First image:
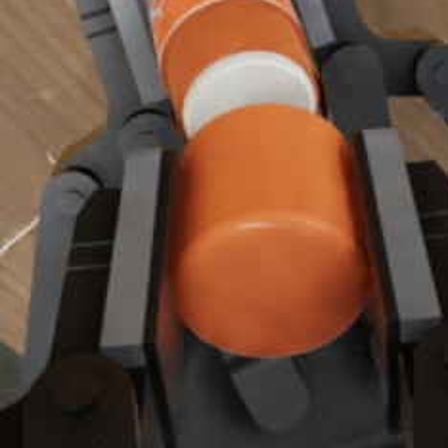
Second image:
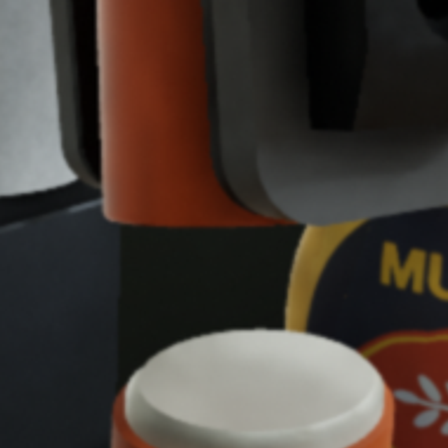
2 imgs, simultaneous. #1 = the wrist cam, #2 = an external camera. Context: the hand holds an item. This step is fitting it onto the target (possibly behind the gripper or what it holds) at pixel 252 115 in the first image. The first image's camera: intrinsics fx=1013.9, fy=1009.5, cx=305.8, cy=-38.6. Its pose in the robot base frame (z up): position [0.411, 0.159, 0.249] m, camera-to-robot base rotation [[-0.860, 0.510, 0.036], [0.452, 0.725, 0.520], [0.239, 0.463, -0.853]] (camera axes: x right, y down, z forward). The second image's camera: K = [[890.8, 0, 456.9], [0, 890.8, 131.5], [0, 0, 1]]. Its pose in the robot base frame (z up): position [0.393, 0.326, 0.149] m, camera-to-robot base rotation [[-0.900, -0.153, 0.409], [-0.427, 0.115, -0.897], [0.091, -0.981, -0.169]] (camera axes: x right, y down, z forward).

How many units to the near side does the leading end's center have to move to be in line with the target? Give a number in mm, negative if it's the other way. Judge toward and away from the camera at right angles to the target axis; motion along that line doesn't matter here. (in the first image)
-1
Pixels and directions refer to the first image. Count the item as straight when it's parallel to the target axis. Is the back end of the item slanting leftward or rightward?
It slants leftward.
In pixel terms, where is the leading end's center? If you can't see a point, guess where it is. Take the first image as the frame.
x=267, y=173
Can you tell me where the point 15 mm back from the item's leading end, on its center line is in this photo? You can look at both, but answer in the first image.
x=269, y=242
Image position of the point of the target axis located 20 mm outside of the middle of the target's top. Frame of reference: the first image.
x=278, y=193
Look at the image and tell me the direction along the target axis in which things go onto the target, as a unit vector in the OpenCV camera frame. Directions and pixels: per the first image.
[-0.24, -0.46, 0.85]
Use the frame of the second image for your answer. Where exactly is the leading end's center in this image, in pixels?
x=269, y=206
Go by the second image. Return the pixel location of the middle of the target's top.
x=260, y=373
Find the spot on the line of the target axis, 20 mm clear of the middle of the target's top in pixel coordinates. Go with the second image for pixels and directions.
x=272, y=158
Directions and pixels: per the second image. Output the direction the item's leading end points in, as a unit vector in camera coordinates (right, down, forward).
[0.02, 1.00, 0.03]
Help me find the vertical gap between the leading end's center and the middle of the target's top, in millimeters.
15
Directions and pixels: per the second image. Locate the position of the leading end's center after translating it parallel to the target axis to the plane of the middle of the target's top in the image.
x=260, y=369
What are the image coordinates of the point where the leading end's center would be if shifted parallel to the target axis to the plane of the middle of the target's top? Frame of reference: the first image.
x=248, y=114
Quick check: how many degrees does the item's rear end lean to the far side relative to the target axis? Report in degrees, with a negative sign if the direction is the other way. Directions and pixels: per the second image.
9
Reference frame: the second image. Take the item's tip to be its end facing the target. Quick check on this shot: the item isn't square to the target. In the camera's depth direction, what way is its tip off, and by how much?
Toward the camera, 9°
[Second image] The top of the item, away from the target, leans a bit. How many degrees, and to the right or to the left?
5° to the left
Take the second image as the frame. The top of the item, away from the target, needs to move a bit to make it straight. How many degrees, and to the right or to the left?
5° to the right
